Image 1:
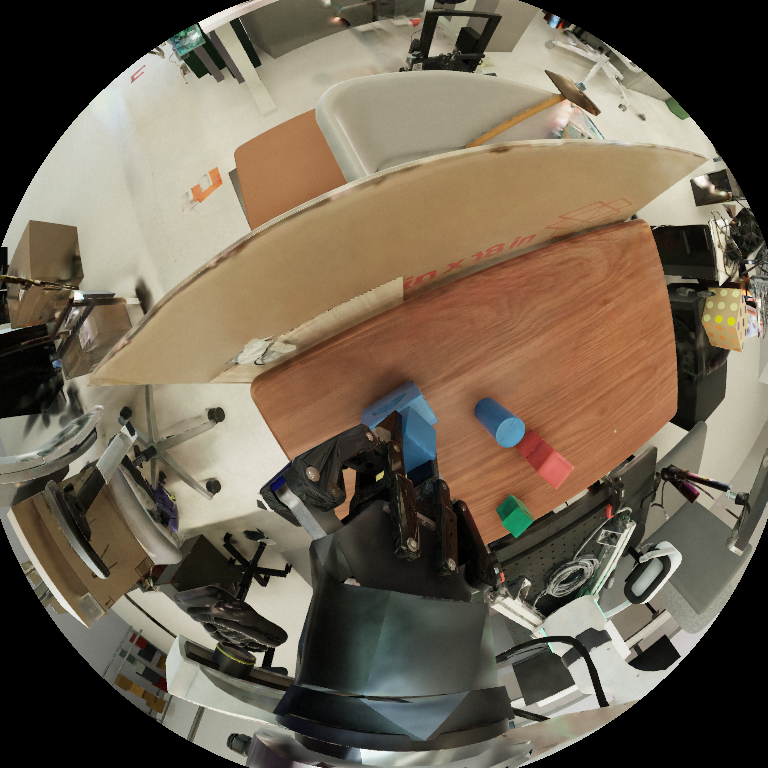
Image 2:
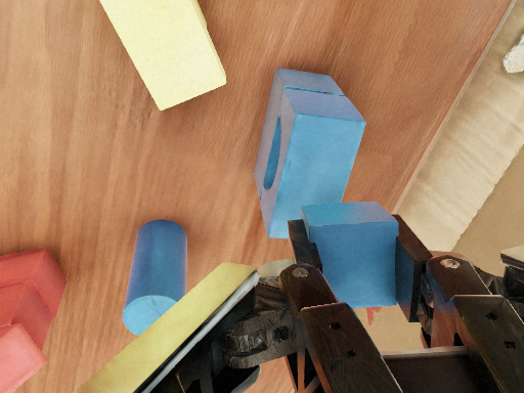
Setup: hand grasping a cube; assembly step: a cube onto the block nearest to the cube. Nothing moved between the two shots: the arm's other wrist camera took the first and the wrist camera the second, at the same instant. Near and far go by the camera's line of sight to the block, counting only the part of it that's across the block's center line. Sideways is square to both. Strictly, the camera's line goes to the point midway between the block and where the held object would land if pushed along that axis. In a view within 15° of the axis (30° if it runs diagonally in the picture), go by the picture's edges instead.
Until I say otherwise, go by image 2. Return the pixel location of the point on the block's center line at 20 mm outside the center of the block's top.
(325, 210)
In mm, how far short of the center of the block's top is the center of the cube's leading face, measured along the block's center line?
26 mm
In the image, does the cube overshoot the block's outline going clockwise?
No.
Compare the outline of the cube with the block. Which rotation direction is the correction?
Clockwise
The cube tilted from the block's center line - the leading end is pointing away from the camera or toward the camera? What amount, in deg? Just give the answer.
Away, 21 degrees
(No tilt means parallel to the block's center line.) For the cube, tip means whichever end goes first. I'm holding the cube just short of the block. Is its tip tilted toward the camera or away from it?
Away from the camera.
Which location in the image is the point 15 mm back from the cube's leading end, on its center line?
(346, 252)
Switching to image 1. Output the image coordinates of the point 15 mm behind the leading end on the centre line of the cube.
(406, 442)
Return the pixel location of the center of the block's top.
(399, 427)
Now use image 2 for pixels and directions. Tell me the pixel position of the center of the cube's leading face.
(338, 239)
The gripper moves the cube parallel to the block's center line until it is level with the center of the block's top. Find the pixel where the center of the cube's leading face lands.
(323, 203)
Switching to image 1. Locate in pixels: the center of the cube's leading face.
(408, 427)
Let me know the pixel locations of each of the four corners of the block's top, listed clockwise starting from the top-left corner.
(358, 432), (421, 393), (439, 421), (378, 458)
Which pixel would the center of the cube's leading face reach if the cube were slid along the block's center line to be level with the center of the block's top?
(404, 415)
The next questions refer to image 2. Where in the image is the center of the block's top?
(313, 184)
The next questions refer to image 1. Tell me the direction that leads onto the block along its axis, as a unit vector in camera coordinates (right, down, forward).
[-0.03, -0.24, 0.97]
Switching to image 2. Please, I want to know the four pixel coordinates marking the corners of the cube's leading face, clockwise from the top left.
(300, 205), (375, 200), (375, 273), (302, 277)
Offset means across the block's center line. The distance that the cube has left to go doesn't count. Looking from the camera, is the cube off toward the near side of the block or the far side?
Far side
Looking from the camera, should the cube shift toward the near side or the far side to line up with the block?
Near side
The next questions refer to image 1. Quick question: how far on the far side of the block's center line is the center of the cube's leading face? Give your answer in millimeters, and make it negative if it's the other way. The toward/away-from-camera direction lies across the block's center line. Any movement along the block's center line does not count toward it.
-9
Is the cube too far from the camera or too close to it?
Too close to the camera, by 9 mm.
